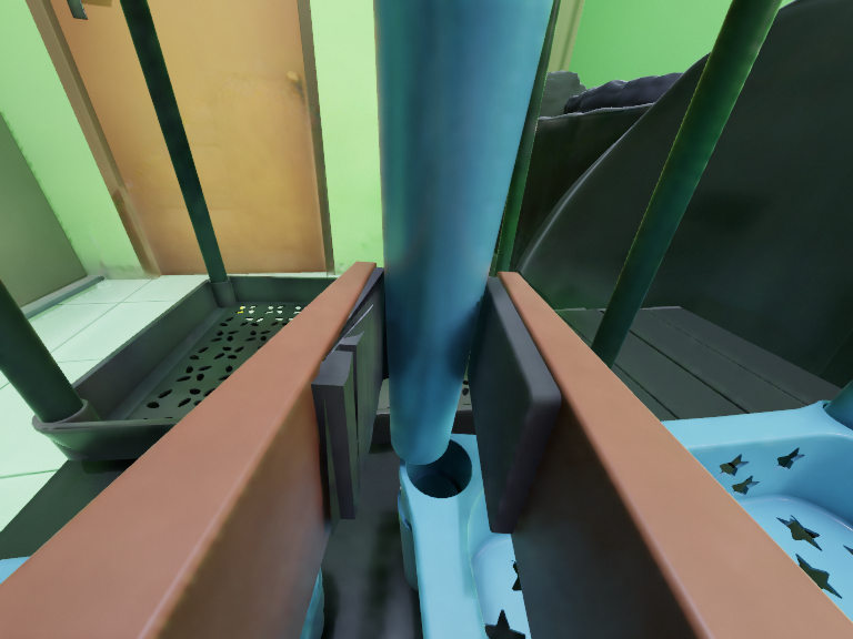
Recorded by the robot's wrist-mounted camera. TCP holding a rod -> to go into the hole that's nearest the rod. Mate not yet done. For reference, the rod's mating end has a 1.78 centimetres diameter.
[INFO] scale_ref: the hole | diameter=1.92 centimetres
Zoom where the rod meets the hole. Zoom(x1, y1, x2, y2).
zoom(240, 170, 570, 500)
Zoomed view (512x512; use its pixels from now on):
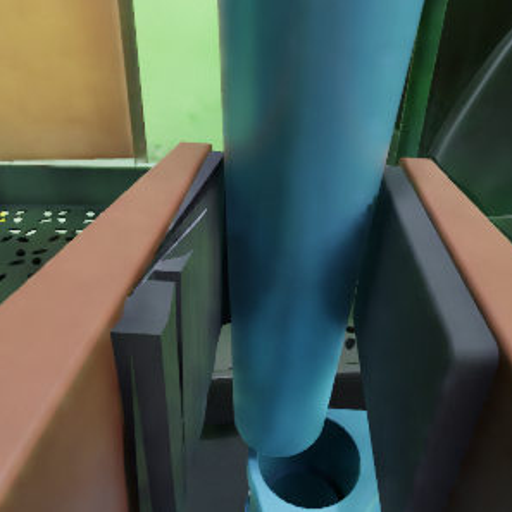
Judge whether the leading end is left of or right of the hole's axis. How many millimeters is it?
6.6 mm left
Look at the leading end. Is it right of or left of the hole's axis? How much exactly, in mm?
6.6 mm left
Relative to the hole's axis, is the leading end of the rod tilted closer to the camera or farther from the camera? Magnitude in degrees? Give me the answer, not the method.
7° farther
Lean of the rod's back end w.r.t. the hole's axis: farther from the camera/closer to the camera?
Closer
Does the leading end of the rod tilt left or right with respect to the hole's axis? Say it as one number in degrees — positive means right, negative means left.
-1
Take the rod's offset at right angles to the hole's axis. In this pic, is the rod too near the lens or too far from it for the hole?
Too far
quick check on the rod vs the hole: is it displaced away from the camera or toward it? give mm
away from the camera, 5.4 mm
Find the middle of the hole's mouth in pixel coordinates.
(309, 455)
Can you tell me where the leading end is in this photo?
(279, 415)
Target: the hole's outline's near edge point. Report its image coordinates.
(305, 507)
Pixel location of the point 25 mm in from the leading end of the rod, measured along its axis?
(287, 331)
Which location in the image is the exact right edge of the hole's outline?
(360, 462)
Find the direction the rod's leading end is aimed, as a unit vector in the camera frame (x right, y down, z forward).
[-0.07, 0.79, 0.60]
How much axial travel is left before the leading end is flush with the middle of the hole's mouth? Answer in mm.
3.3 mm
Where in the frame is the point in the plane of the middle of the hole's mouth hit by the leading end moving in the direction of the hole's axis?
(278, 426)
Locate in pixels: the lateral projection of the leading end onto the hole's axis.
(310, 444)
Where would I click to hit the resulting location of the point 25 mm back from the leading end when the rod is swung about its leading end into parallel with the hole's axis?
(287, 318)
